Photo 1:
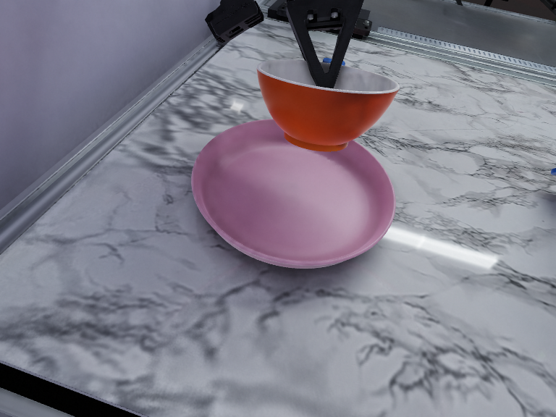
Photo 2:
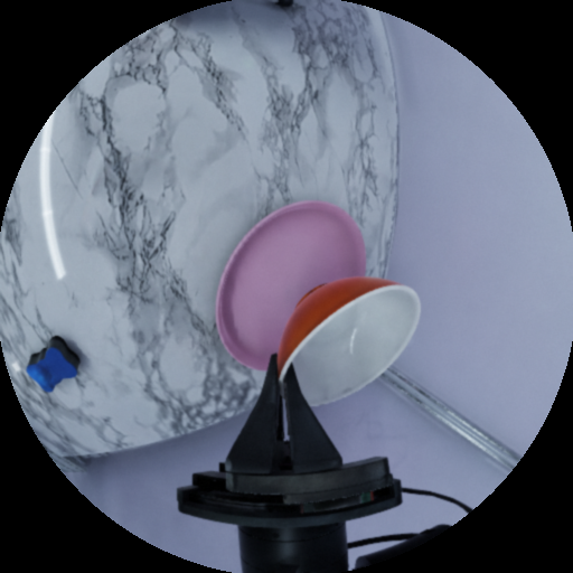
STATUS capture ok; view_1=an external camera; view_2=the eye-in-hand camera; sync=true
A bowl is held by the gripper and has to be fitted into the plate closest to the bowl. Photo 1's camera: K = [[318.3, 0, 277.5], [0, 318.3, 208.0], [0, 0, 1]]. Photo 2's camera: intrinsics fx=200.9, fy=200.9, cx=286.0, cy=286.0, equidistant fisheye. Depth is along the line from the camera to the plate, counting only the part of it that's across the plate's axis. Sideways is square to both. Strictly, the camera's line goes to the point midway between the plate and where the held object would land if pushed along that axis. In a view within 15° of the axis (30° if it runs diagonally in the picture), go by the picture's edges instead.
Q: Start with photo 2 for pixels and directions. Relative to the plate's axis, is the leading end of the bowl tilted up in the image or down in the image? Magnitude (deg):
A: Up, 13°
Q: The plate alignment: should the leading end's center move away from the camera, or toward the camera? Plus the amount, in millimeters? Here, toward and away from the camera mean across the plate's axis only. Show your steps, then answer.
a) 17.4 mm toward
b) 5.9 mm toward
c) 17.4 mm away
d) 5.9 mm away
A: Photo 2: leading end at (323, 312), plate at (309, 298)
Photo 1: leading end at (315, 138), plate at (295, 176)
Let g be the gap along the axis, d the offset away from photo 2's camera, and s the offset downward in photo 2
s ≈ 3.7 mm
In photo 2 it looks 17.1 mm out along the axis: 0.76 g + 0.65 d - 0.01 s = 17.1
In photo 1 it looks 37.8 mm out along the axis: 0.75 g - 0.46 d + 0.48 s = 37.8
Solving: g = 37.4 mm, d = -17.4 mm
Answer: c
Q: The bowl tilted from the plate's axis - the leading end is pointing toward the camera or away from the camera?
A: Away
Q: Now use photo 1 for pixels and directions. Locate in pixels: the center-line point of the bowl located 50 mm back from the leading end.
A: (325, 82)
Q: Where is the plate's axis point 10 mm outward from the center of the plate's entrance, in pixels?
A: (297, 168)
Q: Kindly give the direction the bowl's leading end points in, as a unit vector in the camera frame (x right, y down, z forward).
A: [-0.11, 0.83, 0.54]
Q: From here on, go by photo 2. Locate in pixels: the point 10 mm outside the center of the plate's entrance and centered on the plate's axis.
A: (316, 302)
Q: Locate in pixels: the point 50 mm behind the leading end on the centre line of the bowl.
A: (355, 353)
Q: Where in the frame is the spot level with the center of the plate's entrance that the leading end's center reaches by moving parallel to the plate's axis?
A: (298, 294)
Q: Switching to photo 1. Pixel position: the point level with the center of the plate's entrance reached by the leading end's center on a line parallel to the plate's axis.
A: (307, 168)
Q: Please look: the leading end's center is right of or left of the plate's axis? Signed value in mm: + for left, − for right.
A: -10.0
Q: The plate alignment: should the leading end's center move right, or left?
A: Left
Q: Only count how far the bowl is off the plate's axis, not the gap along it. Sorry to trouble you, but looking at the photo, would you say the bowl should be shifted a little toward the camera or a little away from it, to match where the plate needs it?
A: toward
